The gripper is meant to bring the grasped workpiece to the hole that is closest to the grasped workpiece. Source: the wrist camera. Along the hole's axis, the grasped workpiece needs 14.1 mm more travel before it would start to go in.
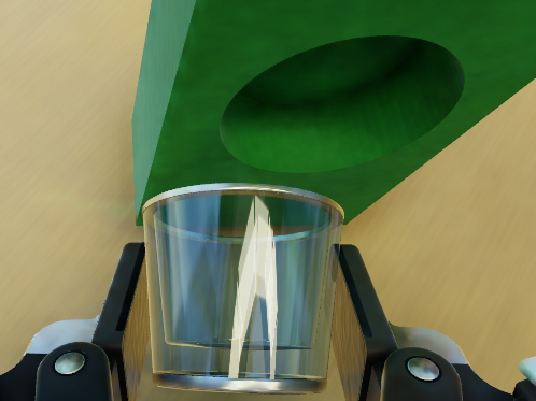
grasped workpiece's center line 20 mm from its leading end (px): (240, 296)
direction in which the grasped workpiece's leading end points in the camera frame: [0.03, -0.95, 0.30]
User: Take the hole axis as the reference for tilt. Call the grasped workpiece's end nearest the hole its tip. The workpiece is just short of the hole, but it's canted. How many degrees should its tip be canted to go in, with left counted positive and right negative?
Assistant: +9°
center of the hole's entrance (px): (337, 118)
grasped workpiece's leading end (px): (241, 215)
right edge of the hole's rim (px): (461, 94)
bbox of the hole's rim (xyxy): [219, 35, 463, 172]
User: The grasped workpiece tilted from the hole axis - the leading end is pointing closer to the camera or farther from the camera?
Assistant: closer
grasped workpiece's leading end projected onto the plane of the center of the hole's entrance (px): (235, 165)
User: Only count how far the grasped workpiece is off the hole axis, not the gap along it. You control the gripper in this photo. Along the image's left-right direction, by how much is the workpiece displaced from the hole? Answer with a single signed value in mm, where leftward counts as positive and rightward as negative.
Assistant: +26.0 mm
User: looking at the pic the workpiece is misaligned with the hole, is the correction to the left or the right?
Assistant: to the right
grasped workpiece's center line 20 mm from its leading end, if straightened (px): (252, 294)
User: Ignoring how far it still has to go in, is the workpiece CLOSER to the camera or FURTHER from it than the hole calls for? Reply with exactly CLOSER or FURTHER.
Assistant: FURTHER
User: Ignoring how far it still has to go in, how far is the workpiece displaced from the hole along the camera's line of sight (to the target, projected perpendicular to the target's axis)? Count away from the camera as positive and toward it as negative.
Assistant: +13.7 mm
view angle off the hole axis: 60 degrees
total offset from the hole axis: 2.94 cm
